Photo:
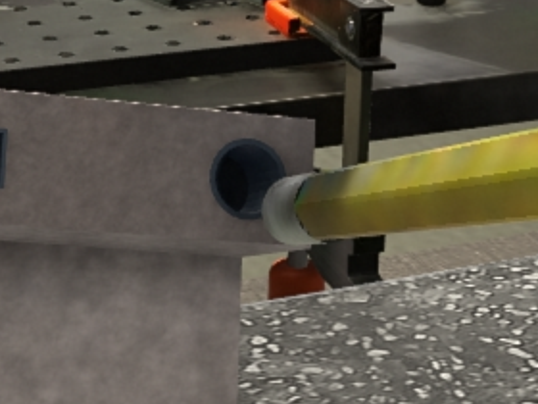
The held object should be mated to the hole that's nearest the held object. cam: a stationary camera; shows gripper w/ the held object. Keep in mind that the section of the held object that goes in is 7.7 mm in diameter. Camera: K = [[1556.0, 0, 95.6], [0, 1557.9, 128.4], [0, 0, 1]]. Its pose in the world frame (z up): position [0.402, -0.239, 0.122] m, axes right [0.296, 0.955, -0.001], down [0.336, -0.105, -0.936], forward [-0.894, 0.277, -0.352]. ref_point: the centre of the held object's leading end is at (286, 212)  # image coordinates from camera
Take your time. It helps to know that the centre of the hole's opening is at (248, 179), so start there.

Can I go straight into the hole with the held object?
No. Move the held object 4.8 mm toward the top of the picture and 2.7 mm to the far side. Then push it straight in.
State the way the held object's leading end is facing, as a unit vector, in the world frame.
[-0.90, 0.03, -0.44]
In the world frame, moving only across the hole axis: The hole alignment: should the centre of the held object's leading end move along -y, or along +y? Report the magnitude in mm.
2.3 mm +y
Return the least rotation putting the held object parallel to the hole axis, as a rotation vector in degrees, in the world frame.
[-1, -1, 2]
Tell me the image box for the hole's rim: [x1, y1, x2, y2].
[215, 144, 281, 214]
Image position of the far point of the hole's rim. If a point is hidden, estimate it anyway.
(280, 171)
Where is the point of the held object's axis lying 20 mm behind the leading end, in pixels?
(356, 201)
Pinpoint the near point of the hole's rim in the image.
(216, 186)
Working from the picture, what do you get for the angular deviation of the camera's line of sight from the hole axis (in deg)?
22
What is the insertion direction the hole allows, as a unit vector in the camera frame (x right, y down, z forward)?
[-0.26, 0.12, 0.96]
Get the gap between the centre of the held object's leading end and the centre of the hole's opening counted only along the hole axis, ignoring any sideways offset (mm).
16.1
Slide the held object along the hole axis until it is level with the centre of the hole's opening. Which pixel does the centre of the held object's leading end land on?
(237, 221)
